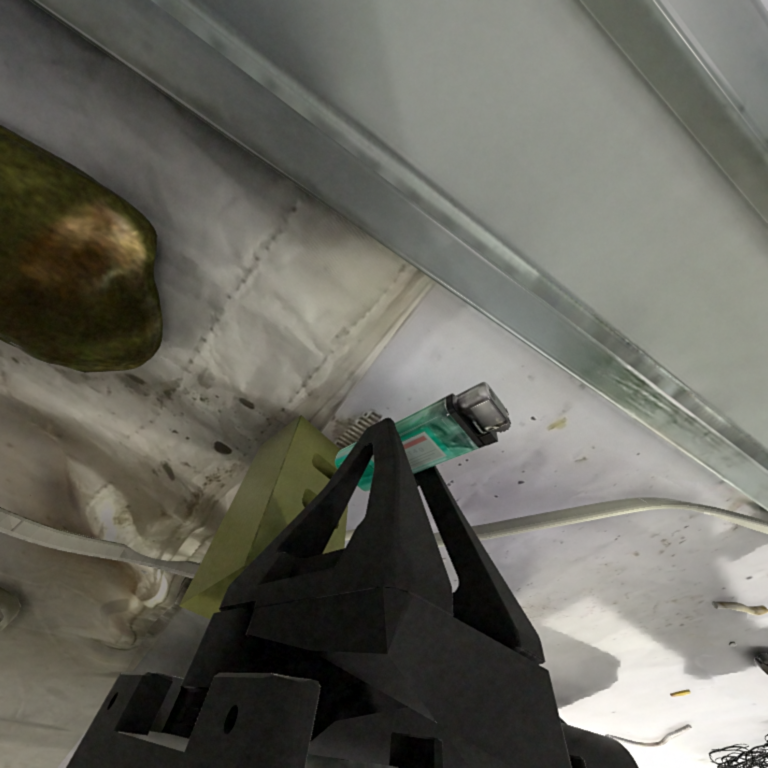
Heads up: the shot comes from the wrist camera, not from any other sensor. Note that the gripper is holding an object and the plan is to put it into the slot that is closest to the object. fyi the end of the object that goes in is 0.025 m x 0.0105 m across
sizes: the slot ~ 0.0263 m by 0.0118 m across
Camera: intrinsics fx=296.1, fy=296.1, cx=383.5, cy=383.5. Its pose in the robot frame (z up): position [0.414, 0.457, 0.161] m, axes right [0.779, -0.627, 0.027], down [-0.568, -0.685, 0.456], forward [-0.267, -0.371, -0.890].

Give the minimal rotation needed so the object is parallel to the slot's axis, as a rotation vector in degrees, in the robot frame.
[0, 14, -1]
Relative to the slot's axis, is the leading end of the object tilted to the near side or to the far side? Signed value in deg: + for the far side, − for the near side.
12
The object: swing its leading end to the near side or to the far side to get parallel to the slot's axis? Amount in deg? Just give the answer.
12 degrees to the near side
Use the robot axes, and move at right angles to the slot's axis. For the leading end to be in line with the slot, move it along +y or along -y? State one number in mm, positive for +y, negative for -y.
-5.7
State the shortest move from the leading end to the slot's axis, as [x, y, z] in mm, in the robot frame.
[0.0, -5.7, 4.5]
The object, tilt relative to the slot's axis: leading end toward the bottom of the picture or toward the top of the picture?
up
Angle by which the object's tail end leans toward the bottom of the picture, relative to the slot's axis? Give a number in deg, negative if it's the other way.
7
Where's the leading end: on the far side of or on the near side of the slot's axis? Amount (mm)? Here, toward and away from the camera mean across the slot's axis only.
0.4 mm to the far side
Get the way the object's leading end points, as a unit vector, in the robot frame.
[-0.97, -0.02, -0.24]
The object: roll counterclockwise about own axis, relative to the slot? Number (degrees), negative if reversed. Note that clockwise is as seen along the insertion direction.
-3
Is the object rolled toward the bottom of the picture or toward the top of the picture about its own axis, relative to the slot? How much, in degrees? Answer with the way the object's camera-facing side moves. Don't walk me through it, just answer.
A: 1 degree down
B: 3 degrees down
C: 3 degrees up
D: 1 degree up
C
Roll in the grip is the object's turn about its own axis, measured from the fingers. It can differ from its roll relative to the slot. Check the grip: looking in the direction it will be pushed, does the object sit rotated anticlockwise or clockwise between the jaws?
It sits rotated clockwise between the jaws.
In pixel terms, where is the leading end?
(352,471)
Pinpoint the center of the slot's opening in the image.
(321,508)
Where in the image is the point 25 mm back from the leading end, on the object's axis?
(390,454)
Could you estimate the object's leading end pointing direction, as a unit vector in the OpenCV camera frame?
[-0.75, 0.45, 0.48]
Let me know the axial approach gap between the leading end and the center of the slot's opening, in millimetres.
26.0
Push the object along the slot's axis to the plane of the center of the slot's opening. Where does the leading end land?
(315,495)
